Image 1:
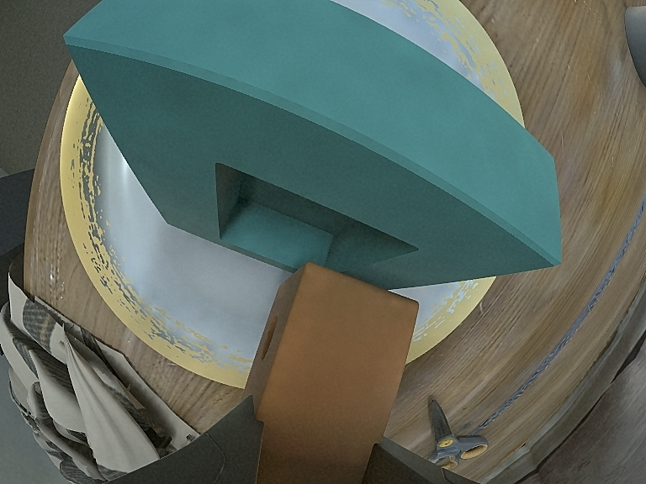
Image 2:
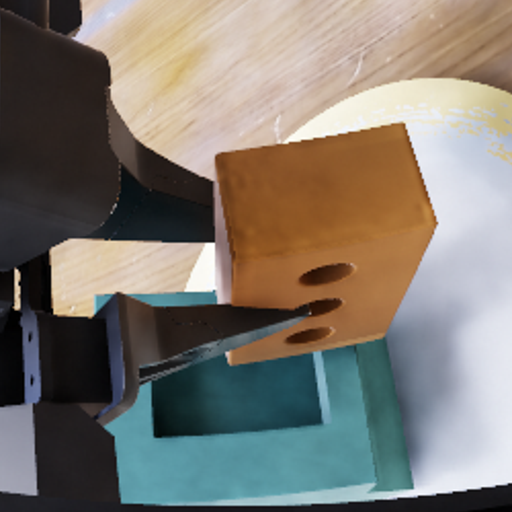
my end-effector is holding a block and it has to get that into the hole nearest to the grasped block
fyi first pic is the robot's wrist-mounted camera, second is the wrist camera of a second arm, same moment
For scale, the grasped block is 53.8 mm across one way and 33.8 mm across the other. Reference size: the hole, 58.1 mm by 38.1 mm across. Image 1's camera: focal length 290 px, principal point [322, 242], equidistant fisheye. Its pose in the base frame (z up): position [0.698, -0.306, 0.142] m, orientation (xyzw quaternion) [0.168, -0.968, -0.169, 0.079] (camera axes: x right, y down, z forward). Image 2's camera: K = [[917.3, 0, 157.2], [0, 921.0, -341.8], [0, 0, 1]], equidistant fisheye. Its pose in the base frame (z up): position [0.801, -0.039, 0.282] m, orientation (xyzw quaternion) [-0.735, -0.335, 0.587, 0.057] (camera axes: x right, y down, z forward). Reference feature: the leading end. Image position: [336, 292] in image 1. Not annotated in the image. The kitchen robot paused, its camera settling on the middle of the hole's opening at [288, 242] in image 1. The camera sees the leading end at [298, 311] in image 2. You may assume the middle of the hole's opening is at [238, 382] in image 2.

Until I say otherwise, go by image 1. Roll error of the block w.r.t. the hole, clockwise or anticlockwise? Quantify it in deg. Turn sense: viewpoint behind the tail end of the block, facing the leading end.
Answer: Anticlockwise, 4°

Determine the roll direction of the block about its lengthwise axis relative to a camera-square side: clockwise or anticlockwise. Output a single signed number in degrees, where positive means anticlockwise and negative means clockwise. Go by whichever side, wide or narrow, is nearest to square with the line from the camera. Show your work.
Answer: Across its leading end, its midline runs from [289, 275] to [378, 307]
Square to the camera, that would run from [289, 277] to [383, 305]
So it's rolled about 16° clockwise
So: -16

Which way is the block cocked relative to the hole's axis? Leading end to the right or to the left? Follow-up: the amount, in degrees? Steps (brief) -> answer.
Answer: Leading end at [336, 292]
50 mm back along its center line: [292, 430]
If it were straight, that would be at [293, 428]
The difference has a component of 1.2 px to the left
At about 3.0 px/mm, that's 1.2 / 3.0 = 0.4 mm
Its tail end leans asin(0.4 / 50) = 0° that way
So: 0°

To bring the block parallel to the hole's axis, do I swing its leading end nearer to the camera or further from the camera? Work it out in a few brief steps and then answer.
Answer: If it were straight, the block would be seen about 82° from end-on
It's seen about 79° from end-on
Its tail end leans 82 - 79 = 3° nearer to the camera, so its leading end points further from the camera
So: Nearer

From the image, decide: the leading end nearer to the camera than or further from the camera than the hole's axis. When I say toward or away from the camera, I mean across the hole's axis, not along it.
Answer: Further

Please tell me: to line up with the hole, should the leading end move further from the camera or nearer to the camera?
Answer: Nearer

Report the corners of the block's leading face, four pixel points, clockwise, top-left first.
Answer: [279, 284], [308, 258], [421, 300], [351, 310]

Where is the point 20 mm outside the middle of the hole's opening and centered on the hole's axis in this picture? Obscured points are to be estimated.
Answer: [262, 318]

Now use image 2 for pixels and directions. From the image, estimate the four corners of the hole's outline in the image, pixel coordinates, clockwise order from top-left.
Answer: [148, 337], [317, 325], [331, 423], [153, 437]

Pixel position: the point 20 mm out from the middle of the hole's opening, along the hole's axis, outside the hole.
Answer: [242, 366]

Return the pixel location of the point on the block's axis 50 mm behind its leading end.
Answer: [310, 259]

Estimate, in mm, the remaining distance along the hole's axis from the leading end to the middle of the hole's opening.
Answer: 4.1 mm

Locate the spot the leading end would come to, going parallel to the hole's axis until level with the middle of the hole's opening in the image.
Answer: [297, 315]

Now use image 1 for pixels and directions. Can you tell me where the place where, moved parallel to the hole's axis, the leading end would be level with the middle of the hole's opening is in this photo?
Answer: [339, 280]

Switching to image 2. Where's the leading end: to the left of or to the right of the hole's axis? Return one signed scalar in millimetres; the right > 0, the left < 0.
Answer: +12.5

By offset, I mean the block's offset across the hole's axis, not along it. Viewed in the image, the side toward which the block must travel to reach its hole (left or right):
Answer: Left

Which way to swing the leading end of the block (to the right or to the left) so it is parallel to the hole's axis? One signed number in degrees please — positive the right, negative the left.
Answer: -2

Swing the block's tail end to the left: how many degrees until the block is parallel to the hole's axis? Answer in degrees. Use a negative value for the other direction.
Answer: -2
